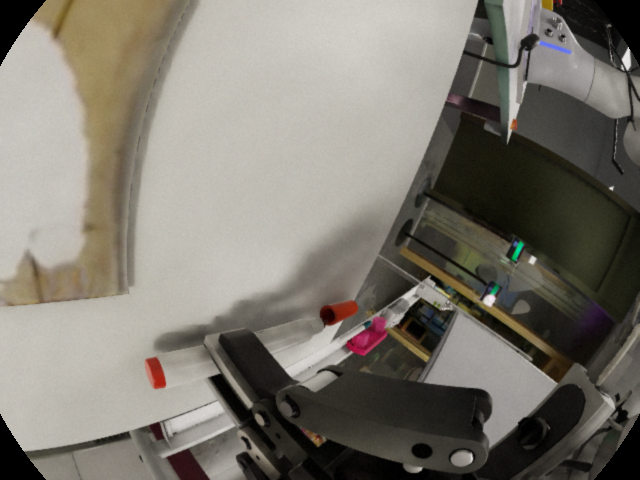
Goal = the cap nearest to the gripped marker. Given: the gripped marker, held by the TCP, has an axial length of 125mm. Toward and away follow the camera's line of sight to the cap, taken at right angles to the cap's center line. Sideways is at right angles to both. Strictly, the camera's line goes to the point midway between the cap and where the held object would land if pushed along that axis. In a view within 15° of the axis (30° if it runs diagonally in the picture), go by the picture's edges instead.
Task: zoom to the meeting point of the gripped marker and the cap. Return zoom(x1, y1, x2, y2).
zoom(280, 280, 380, 380)
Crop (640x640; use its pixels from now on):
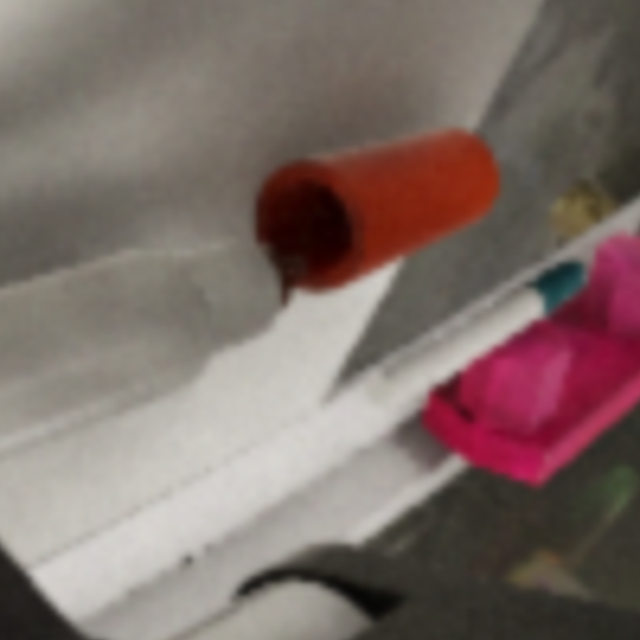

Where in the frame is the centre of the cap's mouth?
(307, 228)

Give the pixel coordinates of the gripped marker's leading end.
(306, 263)

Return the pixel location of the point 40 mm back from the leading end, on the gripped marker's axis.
(63, 353)

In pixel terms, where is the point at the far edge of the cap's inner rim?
(269, 242)

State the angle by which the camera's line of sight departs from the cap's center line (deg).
37°

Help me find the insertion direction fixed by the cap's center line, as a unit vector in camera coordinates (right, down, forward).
[0.59, 0.05, 0.81]

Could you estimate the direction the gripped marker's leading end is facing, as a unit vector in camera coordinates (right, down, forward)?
[0.59, 0.04, 0.80]

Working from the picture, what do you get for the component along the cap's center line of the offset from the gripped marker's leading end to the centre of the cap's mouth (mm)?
8.2 mm

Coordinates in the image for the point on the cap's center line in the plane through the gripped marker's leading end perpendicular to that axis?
(267, 242)

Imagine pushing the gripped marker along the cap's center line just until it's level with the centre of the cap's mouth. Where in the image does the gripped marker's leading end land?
(346, 248)

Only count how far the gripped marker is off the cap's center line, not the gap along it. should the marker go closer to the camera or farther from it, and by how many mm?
farther from the camera, 4.3 mm

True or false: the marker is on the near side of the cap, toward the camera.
True

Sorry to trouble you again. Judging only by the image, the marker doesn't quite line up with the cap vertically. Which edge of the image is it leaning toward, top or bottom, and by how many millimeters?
Bottom, 3.8 mm

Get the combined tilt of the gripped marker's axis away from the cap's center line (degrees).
1°
